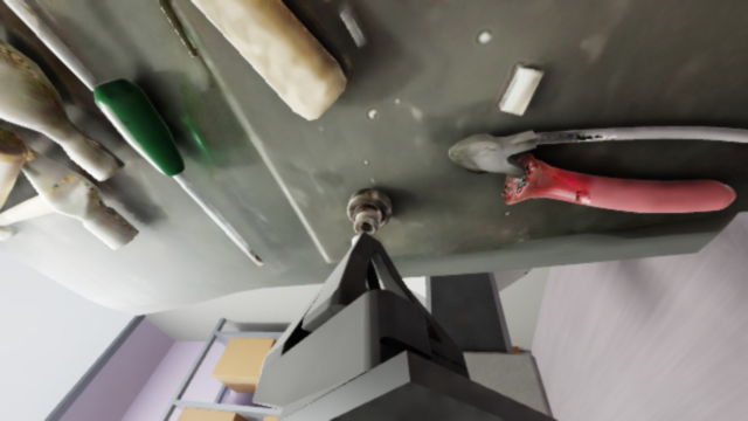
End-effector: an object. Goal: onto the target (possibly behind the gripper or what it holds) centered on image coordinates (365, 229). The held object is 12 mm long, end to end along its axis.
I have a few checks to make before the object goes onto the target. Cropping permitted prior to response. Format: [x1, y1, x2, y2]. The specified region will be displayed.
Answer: [310, 190, 430, 310]
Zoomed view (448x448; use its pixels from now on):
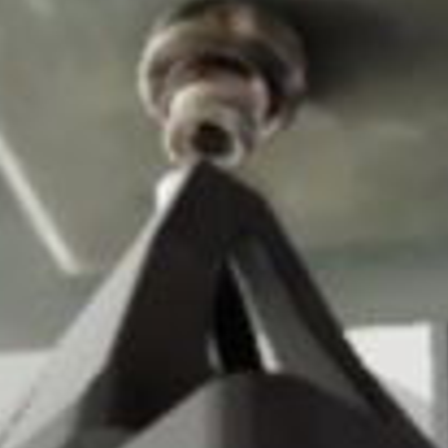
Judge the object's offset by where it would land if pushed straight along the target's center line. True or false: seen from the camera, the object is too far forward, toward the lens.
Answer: False
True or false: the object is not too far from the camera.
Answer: False
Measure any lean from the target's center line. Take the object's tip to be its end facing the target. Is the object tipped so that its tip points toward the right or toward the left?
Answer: Its tip points toward the left.
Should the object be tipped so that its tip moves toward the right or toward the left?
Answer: Its tip should move toward the right.
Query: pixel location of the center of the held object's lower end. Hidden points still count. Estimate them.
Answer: (190, 186)
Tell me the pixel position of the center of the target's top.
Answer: (209, 147)
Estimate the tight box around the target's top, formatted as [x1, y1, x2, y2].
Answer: [162, 112, 255, 179]
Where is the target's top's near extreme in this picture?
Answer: (217, 113)
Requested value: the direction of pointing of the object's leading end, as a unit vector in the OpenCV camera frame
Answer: [-0.16, -0.67, 0.72]
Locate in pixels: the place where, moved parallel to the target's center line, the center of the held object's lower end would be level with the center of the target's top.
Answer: (198, 154)
